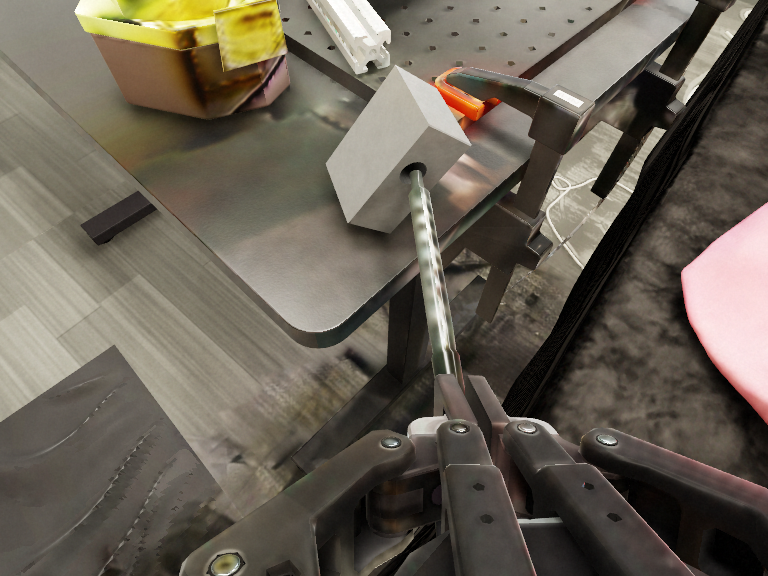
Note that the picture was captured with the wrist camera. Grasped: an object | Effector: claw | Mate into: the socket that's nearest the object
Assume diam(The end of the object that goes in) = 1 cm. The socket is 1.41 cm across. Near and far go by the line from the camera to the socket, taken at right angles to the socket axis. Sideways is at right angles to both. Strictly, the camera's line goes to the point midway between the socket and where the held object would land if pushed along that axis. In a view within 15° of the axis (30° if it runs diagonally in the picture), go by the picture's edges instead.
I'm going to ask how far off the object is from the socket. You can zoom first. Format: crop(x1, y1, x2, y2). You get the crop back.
crop(370, 130, 470, 230)
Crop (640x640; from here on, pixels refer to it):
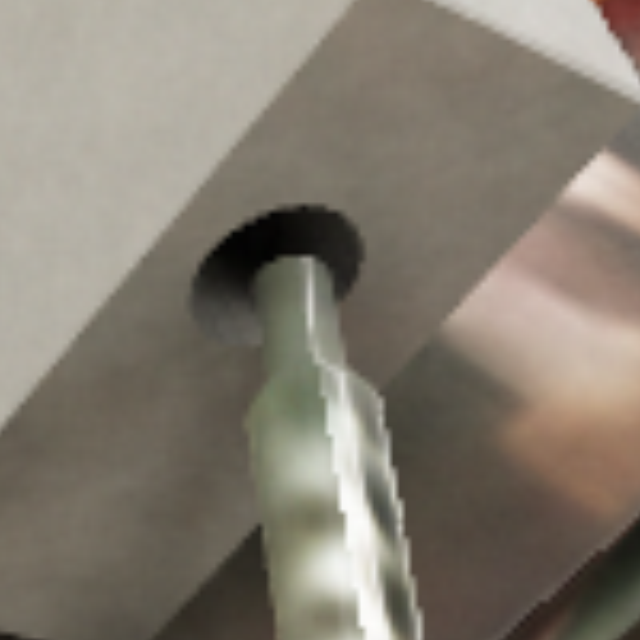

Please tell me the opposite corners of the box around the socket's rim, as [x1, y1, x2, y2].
[188, 205, 363, 347]

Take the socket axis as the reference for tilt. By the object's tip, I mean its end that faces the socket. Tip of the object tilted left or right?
Right

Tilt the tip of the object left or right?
Left

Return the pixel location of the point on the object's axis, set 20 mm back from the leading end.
(325, 488)

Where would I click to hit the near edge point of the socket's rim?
(247, 221)

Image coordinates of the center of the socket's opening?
(276, 277)

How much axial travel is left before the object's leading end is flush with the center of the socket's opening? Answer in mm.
0.9 mm

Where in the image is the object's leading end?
(291, 282)

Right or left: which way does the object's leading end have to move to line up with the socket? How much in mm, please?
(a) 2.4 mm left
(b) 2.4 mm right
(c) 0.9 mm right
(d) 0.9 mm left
d

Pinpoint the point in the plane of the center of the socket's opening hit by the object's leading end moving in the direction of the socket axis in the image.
(287, 274)
